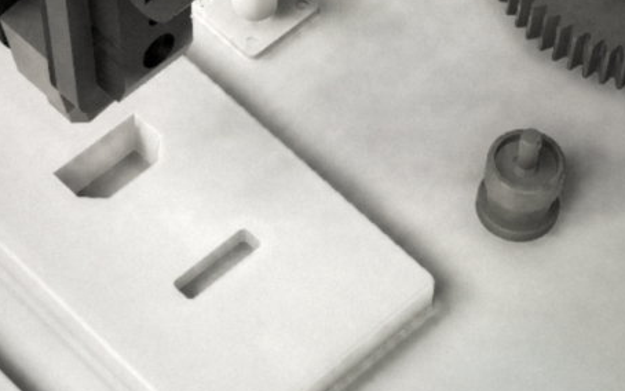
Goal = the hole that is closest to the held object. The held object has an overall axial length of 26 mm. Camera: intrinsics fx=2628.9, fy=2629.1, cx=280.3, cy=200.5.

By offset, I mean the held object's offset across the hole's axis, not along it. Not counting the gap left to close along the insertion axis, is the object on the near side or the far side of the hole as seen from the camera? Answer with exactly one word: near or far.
near

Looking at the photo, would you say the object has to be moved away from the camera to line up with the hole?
Yes
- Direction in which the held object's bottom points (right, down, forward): [0.11, 0.49, 0.86]

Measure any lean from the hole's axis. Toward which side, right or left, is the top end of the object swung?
left

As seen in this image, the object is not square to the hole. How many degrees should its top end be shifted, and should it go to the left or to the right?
9 degrees, to the right

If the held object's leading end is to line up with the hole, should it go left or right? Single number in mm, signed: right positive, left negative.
+1.6
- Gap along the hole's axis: 23.5 mm
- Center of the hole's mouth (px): (113, 160)
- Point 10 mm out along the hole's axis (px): (112, 126)
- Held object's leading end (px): (101, 84)

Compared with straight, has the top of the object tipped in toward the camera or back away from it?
It has tipped 3 degrees in toward the camera.

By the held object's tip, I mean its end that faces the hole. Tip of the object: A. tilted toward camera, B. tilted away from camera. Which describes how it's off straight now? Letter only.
B
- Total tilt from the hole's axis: 9°
